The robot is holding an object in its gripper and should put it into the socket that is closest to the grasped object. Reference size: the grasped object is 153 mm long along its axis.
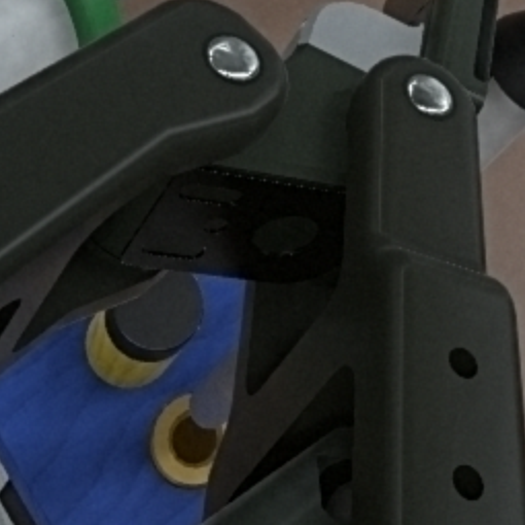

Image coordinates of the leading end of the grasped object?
(206, 409)
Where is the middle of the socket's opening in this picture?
(196, 438)
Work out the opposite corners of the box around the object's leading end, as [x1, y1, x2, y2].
[186, 388, 226, 430]
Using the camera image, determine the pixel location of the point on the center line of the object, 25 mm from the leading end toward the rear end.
(258, 356)
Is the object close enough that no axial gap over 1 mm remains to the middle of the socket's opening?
No
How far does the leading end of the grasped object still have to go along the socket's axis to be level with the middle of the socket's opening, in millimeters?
12.4 mm
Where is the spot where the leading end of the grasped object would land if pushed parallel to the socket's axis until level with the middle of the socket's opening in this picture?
(187, 429)
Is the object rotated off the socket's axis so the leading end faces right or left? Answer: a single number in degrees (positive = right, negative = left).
-3
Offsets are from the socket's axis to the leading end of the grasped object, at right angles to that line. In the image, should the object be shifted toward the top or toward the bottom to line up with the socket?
Toward the bottom
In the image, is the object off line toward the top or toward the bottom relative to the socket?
Toward the top
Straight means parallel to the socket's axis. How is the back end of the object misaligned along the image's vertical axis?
Tilted up
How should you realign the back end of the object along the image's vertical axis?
Tilt it down
